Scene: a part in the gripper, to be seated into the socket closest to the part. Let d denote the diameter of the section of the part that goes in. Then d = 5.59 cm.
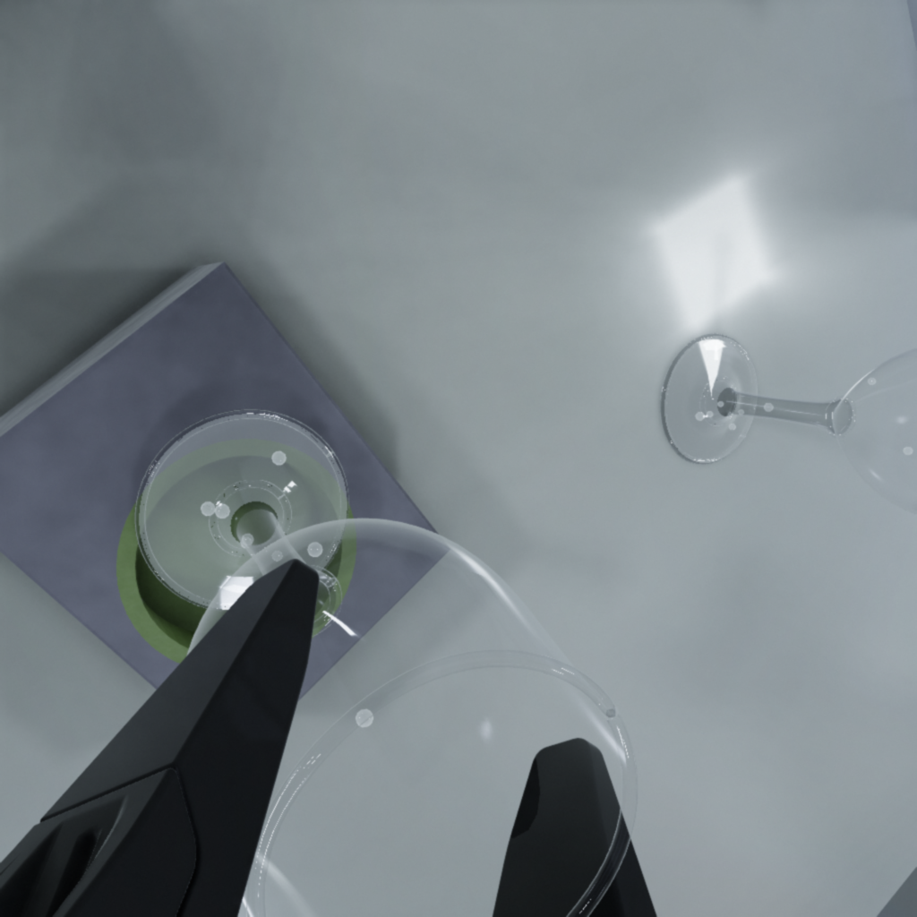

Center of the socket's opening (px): (244, 557)
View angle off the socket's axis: 21.7°
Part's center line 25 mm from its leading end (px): (265, 541)
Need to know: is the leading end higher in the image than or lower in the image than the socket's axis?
Higher
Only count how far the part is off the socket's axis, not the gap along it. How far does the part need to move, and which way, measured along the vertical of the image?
14.4 mm toward the bottom
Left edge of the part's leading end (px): (133, 521)
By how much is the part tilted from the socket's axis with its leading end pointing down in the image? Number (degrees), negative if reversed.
-4.8
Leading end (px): (245, 510)
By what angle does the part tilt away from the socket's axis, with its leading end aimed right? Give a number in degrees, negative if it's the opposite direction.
+3.9
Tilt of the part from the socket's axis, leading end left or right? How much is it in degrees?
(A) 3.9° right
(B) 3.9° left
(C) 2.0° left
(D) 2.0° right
A
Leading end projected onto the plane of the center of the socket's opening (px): (240, 506)
